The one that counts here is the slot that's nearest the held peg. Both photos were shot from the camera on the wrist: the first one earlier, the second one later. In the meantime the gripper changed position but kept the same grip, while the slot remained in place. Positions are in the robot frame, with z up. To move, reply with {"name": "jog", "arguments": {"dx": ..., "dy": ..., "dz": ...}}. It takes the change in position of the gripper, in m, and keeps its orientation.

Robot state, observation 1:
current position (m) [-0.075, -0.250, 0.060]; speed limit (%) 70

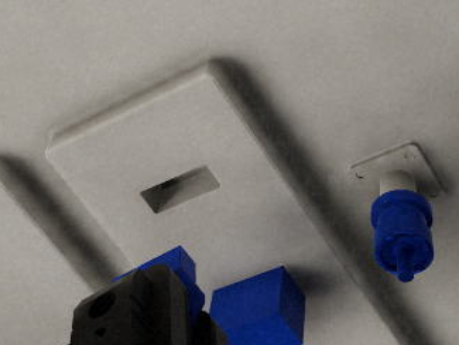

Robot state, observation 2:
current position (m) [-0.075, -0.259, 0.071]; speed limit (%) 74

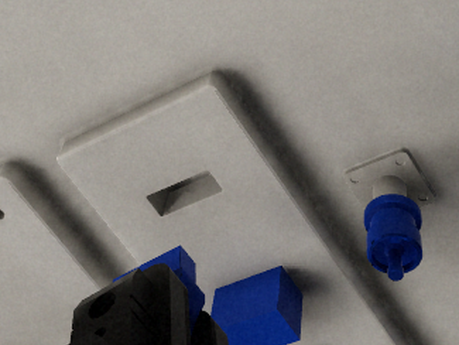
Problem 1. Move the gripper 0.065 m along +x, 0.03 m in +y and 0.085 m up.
{"name": "jog", "arguments": {"dx": 0.065, "dy": 0.030, "dz": 0.085}}
